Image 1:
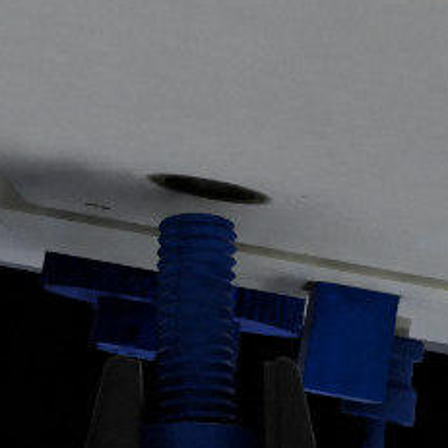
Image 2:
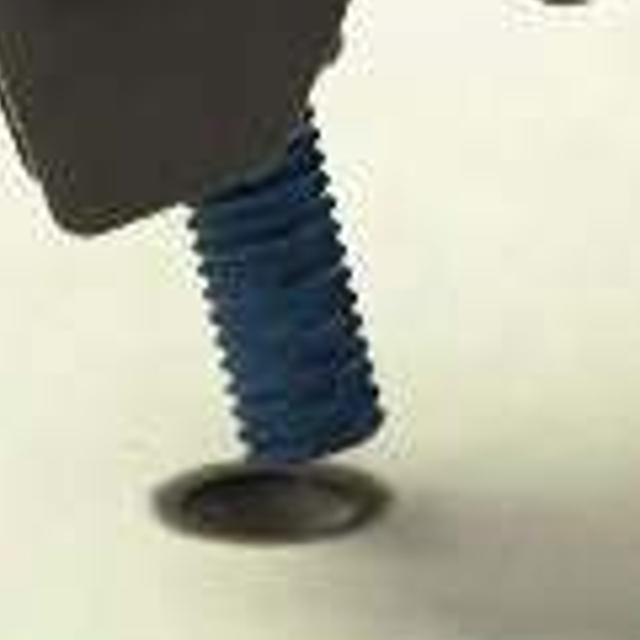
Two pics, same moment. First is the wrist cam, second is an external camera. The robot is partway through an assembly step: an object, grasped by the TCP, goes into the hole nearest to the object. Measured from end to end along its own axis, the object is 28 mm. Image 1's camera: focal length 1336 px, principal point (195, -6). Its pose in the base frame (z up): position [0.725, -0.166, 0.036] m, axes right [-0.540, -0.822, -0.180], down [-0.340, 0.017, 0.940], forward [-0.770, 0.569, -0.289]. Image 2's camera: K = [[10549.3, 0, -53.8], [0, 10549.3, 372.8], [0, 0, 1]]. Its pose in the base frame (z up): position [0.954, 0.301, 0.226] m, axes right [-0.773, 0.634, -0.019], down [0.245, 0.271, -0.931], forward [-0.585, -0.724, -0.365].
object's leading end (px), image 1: (197, 224)
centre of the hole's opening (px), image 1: (208, 189)
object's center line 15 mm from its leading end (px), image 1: (198, 377)
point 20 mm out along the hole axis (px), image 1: (171, 396)
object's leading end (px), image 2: (315, 444)
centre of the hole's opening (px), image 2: (269, 502)
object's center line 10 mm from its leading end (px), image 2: (274, 263)
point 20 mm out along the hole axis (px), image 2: (266, 147)
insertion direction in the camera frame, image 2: [0.02, 0.93, 0.36]
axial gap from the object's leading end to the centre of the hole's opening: 3.4 mm
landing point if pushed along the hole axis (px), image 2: (316, 503)
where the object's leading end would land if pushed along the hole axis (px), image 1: (203, 191)

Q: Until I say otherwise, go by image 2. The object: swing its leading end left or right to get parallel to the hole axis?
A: left

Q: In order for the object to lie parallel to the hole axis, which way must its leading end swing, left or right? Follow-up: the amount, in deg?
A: 12° left

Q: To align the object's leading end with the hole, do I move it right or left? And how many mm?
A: 2.5 mm left

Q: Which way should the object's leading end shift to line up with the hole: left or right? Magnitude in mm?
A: 2.5 mm left

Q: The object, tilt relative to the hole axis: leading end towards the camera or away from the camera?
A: towards

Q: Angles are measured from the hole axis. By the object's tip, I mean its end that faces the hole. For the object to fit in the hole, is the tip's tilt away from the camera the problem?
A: No

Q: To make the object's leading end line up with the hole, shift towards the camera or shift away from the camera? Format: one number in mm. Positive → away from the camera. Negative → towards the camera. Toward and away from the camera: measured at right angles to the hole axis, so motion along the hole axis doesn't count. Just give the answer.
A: 0.2

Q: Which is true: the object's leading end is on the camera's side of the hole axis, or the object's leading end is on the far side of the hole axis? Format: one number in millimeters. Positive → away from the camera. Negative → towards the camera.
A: -0.2
